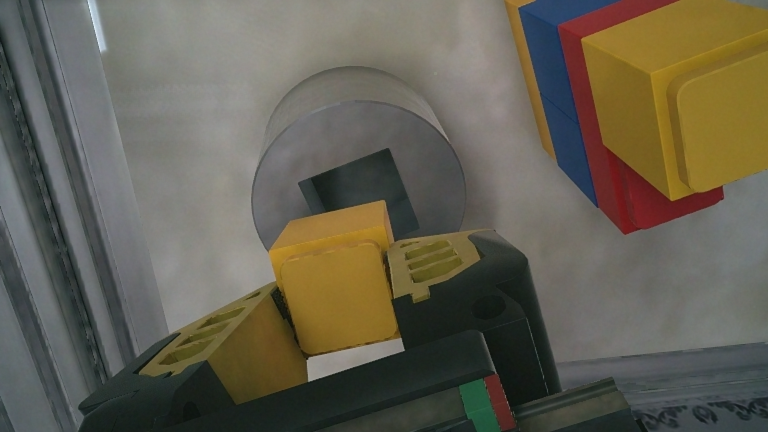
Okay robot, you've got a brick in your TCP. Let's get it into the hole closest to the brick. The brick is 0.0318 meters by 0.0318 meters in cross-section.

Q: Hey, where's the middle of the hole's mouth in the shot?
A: (360, 206)
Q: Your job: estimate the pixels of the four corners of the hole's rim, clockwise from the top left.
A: (297, 182), (388, 147), (420, 228), (334, 260)
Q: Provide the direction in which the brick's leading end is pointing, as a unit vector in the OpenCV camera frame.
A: [0.00, -0.20, 0.98]
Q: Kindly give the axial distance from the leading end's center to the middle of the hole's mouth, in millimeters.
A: 13.1 mm
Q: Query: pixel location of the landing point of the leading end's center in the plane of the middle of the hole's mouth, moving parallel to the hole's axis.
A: (346, 237)
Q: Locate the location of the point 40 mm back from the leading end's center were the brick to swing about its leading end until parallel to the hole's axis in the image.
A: (354, 330)
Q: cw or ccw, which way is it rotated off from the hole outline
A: cw
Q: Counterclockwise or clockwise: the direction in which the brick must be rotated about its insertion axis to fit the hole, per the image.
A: counterclockwise
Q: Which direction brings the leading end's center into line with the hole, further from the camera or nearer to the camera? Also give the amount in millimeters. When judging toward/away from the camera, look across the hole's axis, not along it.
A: nearer, 11.5 mm
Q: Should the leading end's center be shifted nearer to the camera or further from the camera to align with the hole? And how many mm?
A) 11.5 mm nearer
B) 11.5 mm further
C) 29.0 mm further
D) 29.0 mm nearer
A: A
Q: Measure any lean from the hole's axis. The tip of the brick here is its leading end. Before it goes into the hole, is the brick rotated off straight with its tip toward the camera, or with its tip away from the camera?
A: It's rotated with its tip away from the camera.
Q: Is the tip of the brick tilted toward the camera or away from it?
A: away
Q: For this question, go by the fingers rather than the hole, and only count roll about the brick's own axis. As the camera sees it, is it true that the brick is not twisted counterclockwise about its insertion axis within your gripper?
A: Yes
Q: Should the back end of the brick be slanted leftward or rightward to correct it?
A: It should be slanted rightward.
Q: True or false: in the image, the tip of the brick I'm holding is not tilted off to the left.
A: True
